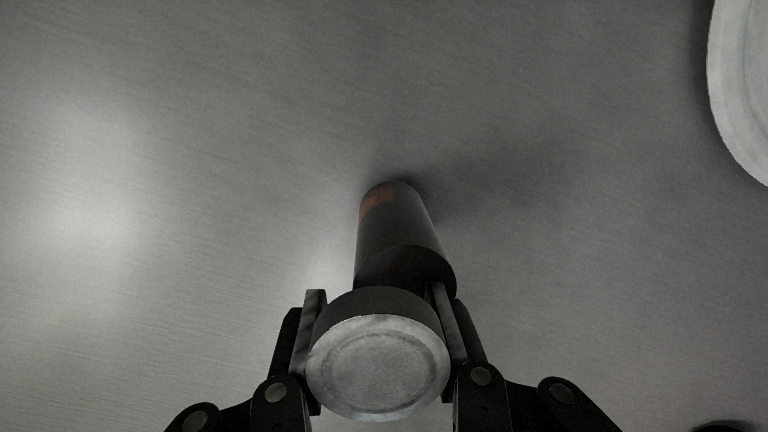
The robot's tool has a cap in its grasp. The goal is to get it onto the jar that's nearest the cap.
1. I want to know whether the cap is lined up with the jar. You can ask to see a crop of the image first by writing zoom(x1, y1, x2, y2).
zoom(220, 142, 510, 432)
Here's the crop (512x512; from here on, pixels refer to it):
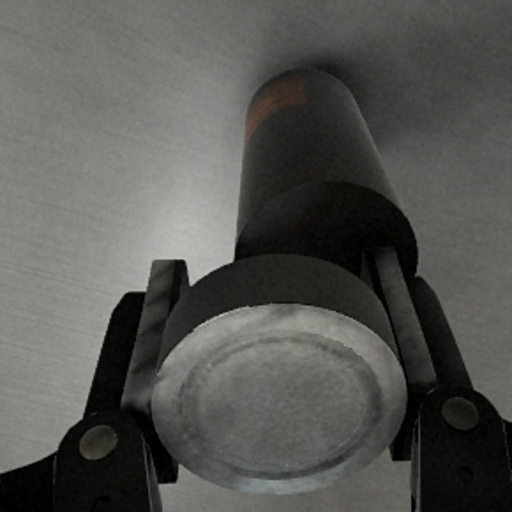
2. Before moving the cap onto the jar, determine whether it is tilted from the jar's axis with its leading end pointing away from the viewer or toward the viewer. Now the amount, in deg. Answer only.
Toward, 2.5°
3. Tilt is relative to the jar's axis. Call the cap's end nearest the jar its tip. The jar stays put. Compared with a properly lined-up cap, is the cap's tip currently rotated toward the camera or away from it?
The tip is rotated 2.5° toward the camera.
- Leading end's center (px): x=278, y=348
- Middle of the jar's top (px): x=326, y=264
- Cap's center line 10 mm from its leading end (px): x=279, y=394
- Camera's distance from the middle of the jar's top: 13.2 cm
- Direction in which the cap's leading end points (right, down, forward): [-0.05, -0.41, 0.91]
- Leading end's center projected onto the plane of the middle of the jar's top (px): x=275, y=266
